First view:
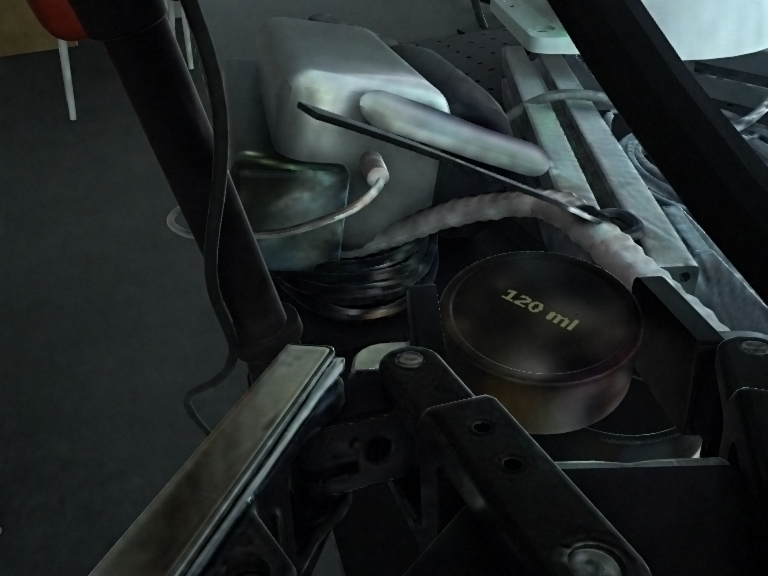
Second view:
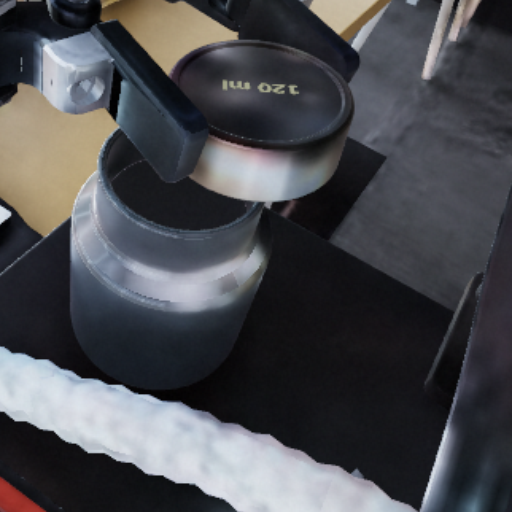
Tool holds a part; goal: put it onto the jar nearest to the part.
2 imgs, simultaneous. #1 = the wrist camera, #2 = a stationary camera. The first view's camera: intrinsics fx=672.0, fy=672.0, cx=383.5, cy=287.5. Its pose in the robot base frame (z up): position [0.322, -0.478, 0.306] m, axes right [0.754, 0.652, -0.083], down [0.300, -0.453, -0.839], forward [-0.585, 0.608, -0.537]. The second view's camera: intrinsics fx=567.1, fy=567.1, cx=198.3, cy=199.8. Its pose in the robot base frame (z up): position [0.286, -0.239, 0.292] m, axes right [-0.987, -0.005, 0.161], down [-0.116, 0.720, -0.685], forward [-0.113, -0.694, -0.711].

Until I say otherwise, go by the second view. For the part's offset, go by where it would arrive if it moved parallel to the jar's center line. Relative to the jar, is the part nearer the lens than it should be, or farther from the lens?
Farther

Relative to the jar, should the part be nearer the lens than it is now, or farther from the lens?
Nearer

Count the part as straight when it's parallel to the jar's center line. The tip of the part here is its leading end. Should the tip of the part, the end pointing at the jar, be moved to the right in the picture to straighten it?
No

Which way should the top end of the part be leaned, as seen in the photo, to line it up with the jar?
Right

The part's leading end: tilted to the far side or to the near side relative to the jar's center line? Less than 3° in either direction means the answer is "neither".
neither
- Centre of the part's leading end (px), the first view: (532, 358)
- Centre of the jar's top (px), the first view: (616, 371)
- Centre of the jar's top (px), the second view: (185, 165)
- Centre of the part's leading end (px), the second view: (251, 139)
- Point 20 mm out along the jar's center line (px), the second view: (197, 102)
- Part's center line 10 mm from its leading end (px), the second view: (256, 108)
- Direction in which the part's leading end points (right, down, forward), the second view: [-0.07, 0.72, 0.69]
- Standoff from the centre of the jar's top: 0.3 cm
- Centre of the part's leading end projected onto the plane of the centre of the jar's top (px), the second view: (249, 147)
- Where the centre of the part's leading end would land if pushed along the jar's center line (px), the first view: (532, 367)

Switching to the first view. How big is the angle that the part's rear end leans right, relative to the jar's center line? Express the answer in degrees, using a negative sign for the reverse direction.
4

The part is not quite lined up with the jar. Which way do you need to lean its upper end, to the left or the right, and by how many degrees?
To the left, 4°
